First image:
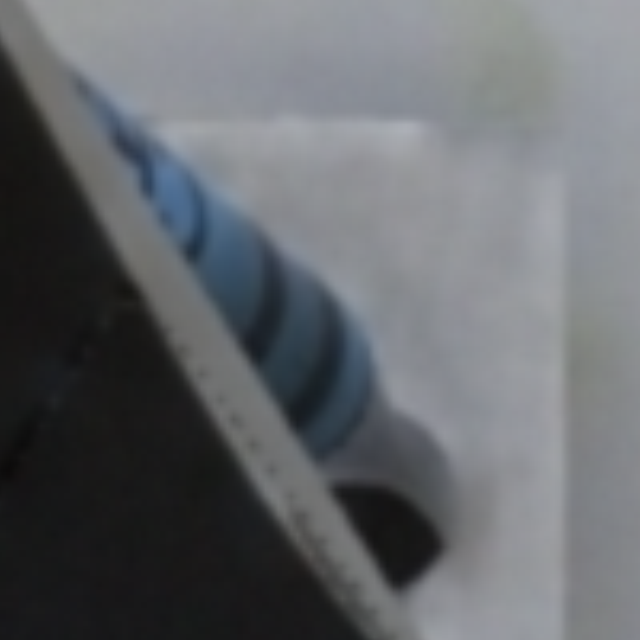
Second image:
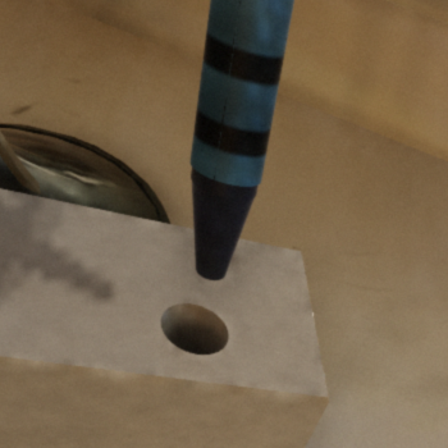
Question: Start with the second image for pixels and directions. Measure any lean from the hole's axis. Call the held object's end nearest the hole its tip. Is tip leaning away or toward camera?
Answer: toward
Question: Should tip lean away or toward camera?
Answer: away
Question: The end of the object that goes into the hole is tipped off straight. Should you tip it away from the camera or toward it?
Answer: away
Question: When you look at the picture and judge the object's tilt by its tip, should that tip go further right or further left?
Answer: The tip should go further left.
